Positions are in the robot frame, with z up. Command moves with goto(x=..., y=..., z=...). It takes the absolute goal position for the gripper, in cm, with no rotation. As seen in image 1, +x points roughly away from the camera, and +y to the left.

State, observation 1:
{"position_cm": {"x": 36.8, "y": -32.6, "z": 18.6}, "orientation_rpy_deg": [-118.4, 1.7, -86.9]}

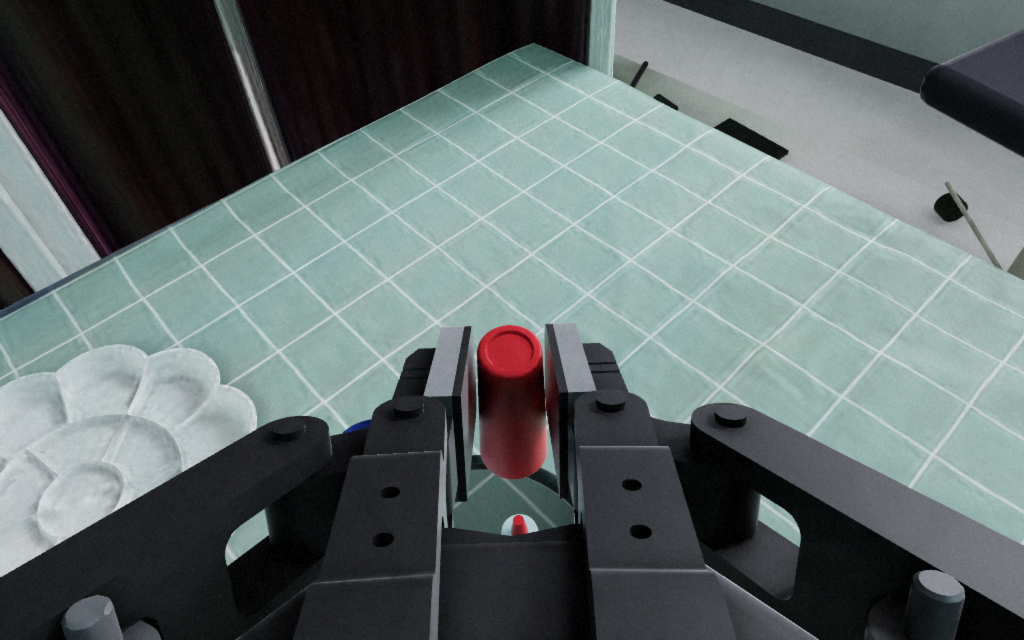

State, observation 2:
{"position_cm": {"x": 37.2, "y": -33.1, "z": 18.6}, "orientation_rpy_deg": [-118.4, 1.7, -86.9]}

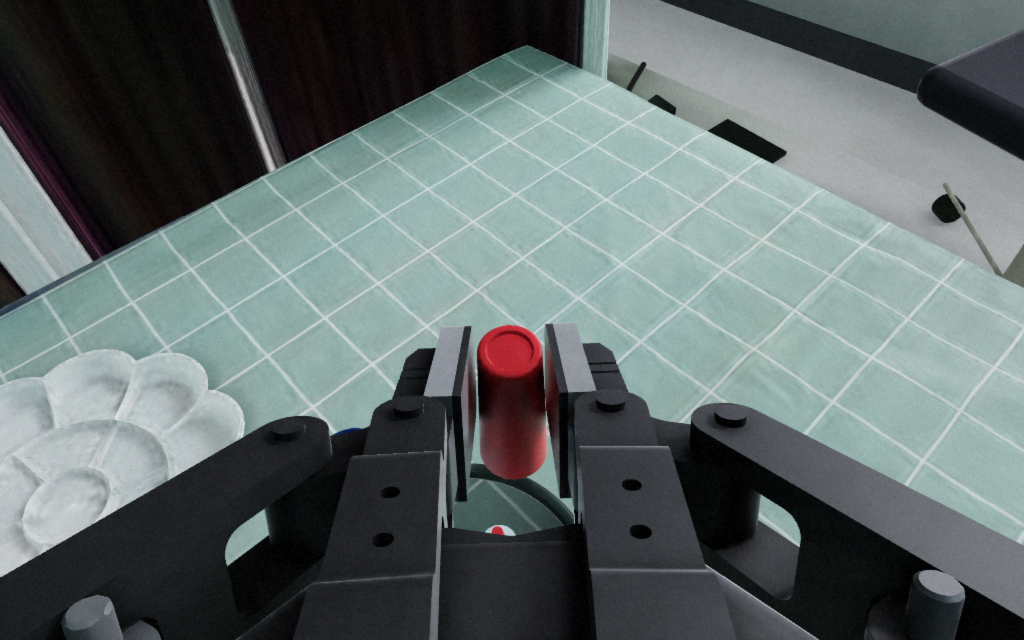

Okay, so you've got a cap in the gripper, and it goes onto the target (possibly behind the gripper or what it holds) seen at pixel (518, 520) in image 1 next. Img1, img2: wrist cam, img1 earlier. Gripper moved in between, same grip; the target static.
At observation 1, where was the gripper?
{"x": 36.8, "y": -32.6, "z": 18.6}
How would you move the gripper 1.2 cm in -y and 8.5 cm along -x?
goto(x=28.7, y=-34.3, z=18.6)
